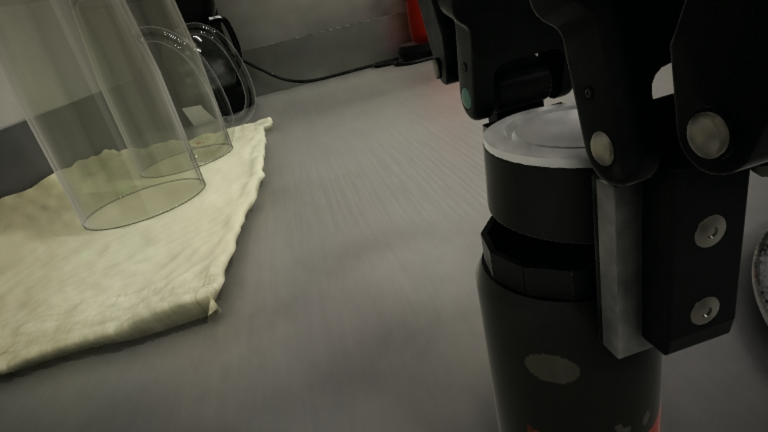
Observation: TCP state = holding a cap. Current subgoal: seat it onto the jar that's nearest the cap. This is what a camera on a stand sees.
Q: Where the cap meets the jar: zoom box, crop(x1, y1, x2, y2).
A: crop(378, 42, 768, 432)
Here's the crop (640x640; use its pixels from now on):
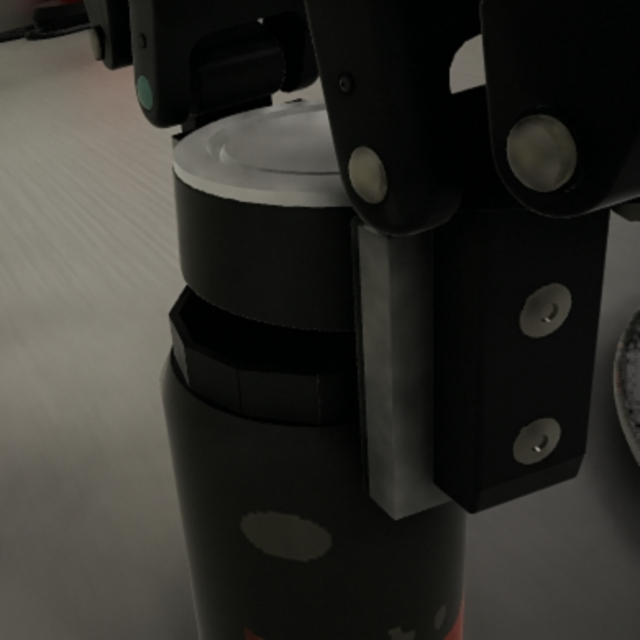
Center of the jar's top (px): (301, 303)
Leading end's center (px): (337, 257)
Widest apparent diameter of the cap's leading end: 340 px
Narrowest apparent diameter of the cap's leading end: 128 px
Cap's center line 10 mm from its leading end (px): (338, 186)
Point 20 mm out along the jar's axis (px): (292, 163)
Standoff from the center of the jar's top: 5.3 mm
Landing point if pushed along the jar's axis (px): (339, 292)
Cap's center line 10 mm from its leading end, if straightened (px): (334, 187)
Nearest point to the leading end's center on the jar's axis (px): (299, 268)

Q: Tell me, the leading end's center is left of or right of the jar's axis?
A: Right

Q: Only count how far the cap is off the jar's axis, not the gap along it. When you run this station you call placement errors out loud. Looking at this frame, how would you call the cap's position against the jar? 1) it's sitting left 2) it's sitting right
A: 2

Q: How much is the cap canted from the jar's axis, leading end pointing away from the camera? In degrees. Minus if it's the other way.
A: -1

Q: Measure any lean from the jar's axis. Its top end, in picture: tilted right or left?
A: right

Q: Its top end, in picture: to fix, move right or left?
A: left

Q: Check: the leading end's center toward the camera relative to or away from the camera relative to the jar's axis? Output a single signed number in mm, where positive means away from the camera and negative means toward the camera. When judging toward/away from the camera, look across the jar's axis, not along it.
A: 2.8

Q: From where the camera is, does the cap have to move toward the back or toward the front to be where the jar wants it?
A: front
